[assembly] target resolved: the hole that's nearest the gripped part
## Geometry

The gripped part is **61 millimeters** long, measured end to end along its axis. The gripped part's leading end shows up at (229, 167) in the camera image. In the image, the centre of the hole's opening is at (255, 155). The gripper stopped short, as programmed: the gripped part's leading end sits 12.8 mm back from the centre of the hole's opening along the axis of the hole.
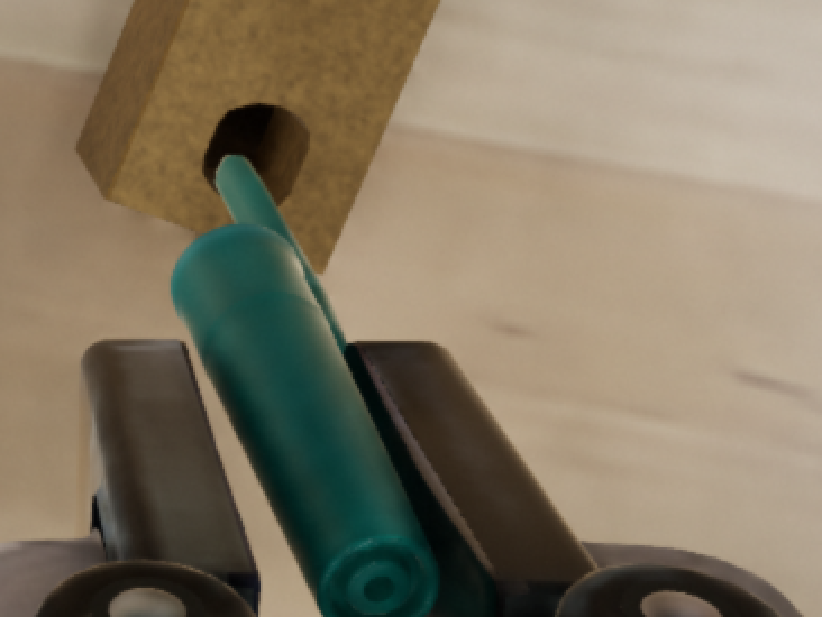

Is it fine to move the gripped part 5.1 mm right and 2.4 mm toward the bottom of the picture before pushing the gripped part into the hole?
No. Tilt the gripped part's back end 11 deg toward the top of the picture, pivoting on its leading end. Then make that move, and push it straight in.
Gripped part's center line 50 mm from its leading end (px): (393, 502)
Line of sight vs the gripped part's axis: 29 deg
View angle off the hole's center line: 19 deg
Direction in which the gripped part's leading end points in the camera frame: [-0.06, -0.40, 0.92]
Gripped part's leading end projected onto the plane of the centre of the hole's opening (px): (199, 131)
